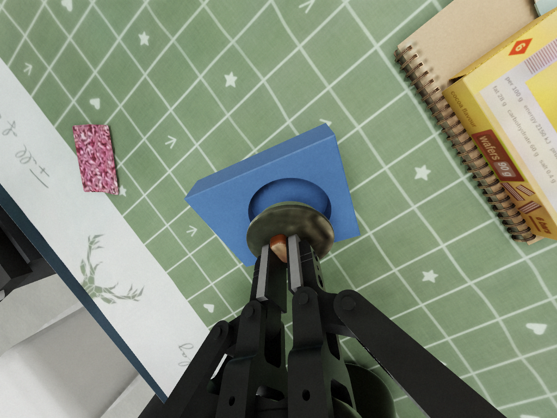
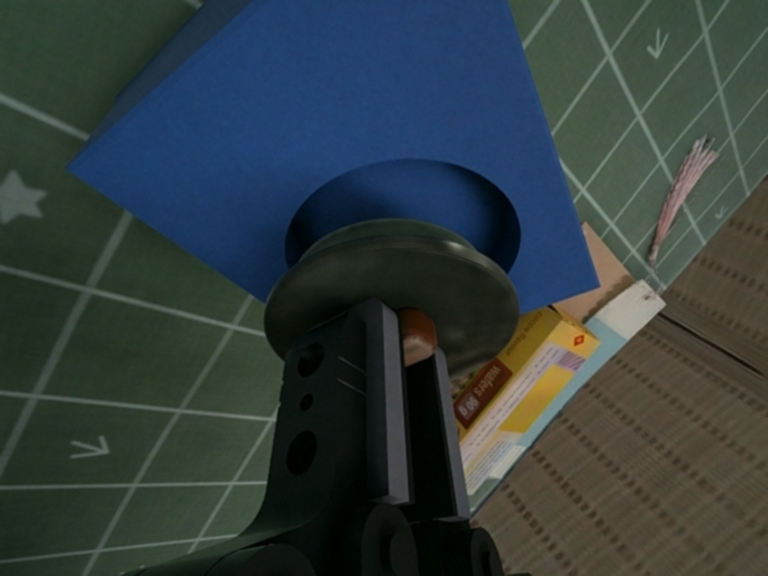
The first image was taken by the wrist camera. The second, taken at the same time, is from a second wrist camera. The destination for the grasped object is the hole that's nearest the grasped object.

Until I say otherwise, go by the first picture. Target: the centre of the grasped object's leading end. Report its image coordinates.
x=289, y=228

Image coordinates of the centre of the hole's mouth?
x=289, y=214

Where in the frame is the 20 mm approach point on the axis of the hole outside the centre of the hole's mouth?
x=290, y=233

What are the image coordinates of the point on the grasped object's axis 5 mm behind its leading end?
x=289, y=232

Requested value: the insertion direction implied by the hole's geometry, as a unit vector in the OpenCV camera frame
[0.01, -0.61, 0.79]

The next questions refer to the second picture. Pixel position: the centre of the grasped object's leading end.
x=389, y=290

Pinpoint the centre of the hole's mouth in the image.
x=402, y=260

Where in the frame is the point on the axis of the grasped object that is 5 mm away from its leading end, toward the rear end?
x=390, y=305

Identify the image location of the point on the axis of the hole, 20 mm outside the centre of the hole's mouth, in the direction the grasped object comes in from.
x=408, y=320

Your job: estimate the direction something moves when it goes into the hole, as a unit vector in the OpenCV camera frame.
[-0.04, -0.77, 0.63]

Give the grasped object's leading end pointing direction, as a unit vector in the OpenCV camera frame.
[-0.04, -0.77, 0.64]

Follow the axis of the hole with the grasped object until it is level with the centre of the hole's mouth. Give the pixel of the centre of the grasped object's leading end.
x=387, y=261

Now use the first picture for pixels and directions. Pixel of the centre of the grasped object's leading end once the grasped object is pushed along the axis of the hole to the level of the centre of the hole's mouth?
x=288, y=218

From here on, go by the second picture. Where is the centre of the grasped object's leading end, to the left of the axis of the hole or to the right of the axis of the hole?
Left

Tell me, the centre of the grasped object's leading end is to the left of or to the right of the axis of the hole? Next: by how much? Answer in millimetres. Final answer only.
4.2 mm left

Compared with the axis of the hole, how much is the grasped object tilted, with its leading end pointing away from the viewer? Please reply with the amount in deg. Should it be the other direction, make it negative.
0

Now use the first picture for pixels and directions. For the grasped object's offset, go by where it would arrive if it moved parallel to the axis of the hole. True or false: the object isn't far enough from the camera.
False

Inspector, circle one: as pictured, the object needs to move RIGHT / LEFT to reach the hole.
Right

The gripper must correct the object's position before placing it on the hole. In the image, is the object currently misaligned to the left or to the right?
To the left
